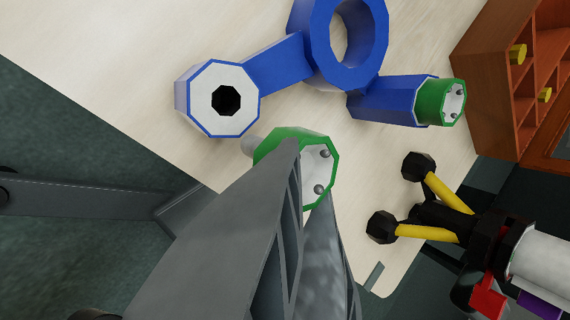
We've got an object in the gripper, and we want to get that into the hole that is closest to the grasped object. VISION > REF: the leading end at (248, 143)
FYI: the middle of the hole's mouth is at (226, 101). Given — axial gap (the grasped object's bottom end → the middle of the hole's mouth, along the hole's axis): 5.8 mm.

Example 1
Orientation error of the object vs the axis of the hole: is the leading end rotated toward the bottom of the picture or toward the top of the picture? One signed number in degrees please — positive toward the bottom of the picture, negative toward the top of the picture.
-2
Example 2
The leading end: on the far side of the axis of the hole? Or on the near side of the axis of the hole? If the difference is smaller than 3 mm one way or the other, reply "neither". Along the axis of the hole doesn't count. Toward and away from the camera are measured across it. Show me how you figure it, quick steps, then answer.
Leading end at (248, 143), hole at (226, 101)
Gap along the axis ≈ 5.8 mm
Pushed straight in, it lands at (244, 141)
Its miss has a component of 29.0 px to the far side
Scale that way ≈ 1.92 px/mm
Offset = 29.0 / 1.92 = 15.1 mm
So: Far side
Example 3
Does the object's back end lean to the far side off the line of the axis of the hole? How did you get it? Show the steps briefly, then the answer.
Leading end at (248, 143)
30 mm back along its center line: (285, 163)
If it were straight, that would be at (277, 158)
The difference has a component of 9.7 px to the far side
At about 2.04 px/mm, that's 9.7 / 2.04 = 4.8 mm
Its back end leans asin(4.8 / 30) = 9° that way, so its leading end points to the near side
So: Yes
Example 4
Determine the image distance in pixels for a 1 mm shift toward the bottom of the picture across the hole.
2.1
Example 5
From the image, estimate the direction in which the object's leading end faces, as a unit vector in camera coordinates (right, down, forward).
[-0.62, -0.32, 0.71]
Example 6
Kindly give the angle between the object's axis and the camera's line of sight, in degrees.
35
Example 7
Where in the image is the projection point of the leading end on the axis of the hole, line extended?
(230, 101)
